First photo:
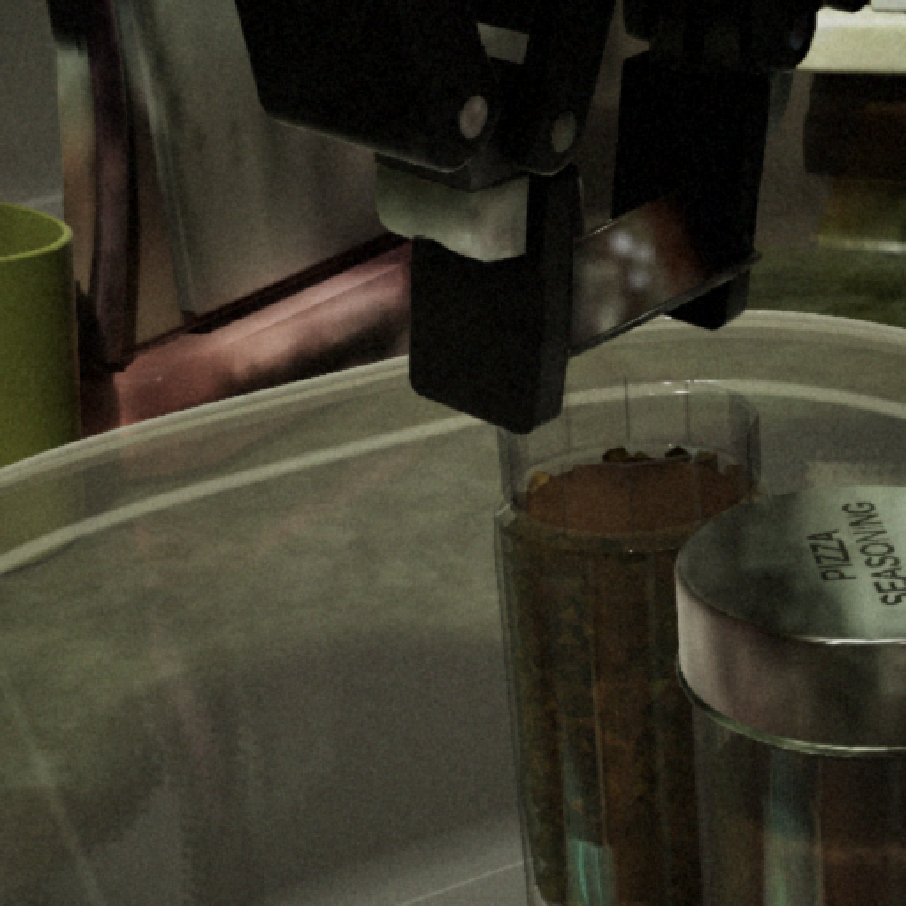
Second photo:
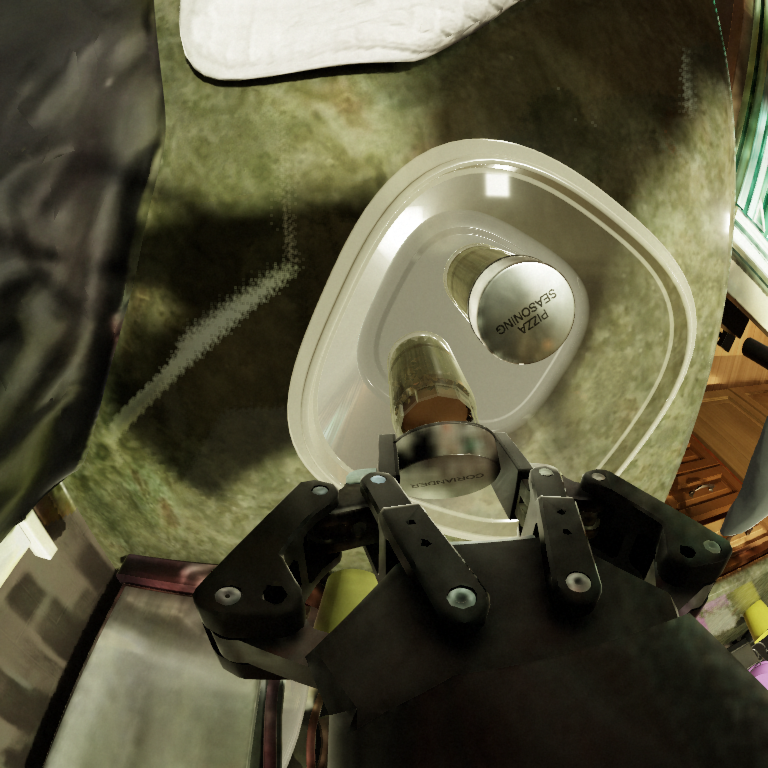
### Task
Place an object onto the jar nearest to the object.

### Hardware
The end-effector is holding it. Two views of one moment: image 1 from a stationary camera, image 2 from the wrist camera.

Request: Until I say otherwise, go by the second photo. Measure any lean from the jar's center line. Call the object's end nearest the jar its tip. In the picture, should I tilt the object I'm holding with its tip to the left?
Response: Yes
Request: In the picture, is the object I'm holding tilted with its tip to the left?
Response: No
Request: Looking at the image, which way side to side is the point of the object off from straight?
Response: Right
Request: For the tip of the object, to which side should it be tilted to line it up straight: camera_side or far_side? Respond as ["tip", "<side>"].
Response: ["tip", "far_side"]
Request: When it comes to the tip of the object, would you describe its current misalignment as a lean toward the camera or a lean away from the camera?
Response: Toward
